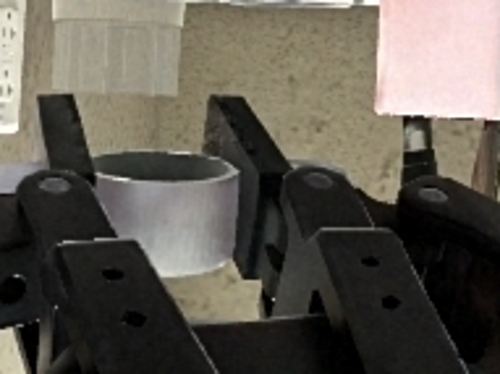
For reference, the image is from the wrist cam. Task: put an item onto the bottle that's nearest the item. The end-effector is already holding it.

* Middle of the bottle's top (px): [113, 92]
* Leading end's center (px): [157, 165]
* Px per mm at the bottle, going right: 5.0

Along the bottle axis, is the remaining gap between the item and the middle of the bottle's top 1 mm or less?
No
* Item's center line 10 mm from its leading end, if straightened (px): [154, 218]
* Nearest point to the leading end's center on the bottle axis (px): [109, 155]
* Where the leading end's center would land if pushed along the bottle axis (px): [162, 96]

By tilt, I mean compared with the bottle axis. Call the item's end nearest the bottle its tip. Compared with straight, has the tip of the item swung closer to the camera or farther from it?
closer

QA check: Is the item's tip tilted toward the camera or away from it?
The tip is tilted 5° toward the camera.

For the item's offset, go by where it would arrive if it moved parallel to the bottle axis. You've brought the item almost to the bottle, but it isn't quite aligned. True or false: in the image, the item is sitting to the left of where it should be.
False

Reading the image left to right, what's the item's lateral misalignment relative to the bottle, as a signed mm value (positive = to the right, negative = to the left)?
+9.3 mm
